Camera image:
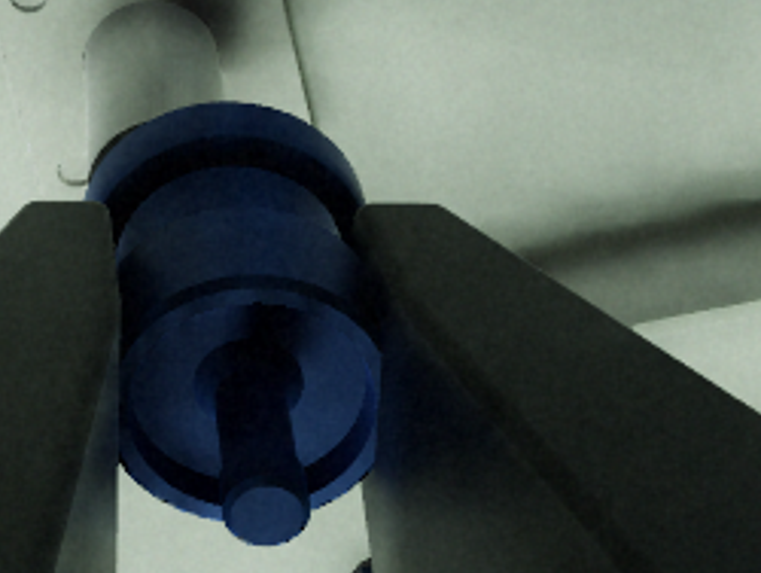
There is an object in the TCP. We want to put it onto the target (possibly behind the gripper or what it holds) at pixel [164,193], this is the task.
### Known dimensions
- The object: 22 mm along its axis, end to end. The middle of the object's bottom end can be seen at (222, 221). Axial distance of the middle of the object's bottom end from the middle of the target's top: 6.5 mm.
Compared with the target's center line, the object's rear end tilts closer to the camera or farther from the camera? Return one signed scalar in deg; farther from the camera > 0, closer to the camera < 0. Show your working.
If it were straight, the object would be seen about 31° from end-on
It's seen about 33° from end-on
Its rear end leans 33 - 31 = 2° farther from the camera, so its leading end points closer to the camera
So: 2
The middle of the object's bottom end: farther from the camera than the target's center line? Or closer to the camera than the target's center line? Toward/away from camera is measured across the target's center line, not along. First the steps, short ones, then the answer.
Leading end at (222, 221), target at (164, 193)
Gap along the axis ≈ 6.5 mm
Pushed straight on, it lands at (213, 158)
Its miss has a component of 29.2 px closer to the camera
Scale that way ≈ 16.17 px/mm
Offset = 29.2 / 16.17 = 1.8 mm
So: closer
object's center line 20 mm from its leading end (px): (258, 476)
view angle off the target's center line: 31°
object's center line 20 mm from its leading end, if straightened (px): (258, 466)
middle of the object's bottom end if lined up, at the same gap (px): (170, 257)
